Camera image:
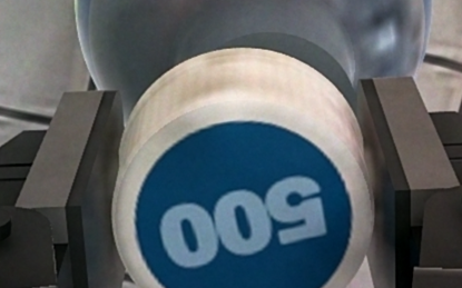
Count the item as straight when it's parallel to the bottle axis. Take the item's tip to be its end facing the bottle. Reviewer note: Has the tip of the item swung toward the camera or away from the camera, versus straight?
The tip has swung 2° away from the camera.
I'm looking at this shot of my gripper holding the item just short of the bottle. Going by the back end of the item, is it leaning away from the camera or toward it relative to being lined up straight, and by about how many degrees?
Toward the camera, 2°
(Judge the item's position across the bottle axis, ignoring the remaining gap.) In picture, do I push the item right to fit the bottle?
Yes
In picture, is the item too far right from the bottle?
No
